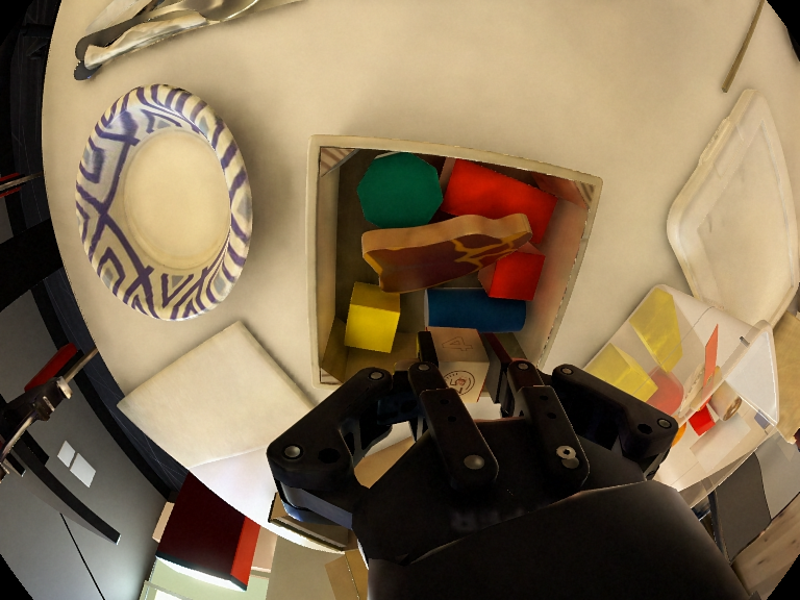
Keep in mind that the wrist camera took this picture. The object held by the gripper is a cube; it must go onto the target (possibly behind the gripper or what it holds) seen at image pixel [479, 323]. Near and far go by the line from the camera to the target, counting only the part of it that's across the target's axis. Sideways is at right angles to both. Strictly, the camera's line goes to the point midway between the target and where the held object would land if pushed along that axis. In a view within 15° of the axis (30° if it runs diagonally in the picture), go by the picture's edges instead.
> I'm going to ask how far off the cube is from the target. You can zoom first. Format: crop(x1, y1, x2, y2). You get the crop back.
crop(300, 190, 610, 500)
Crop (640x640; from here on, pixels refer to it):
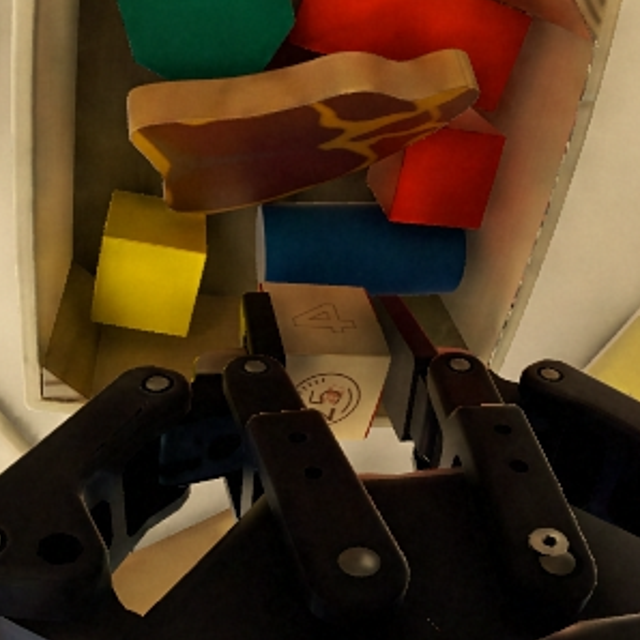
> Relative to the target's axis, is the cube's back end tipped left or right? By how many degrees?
0°
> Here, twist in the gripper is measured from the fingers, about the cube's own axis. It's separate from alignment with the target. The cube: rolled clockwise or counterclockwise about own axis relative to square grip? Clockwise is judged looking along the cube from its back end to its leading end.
clockwise
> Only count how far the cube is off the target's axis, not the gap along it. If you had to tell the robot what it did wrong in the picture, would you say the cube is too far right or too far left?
I'd say it's too far left.
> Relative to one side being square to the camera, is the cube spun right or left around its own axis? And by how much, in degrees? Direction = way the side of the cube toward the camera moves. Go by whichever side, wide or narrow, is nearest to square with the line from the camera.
22° right
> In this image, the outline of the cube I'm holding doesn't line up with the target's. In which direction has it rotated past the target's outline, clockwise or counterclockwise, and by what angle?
Clockwise, 6°.
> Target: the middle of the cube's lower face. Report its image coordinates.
(303, 326)
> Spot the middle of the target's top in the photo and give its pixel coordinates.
(369, 275)
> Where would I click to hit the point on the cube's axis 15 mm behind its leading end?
(312, 361)
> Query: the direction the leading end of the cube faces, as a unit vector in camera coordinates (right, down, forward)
[-0.04, -0.49, 0.87]
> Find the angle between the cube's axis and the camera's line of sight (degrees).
39
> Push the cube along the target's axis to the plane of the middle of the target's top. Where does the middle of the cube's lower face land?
(296, 300)
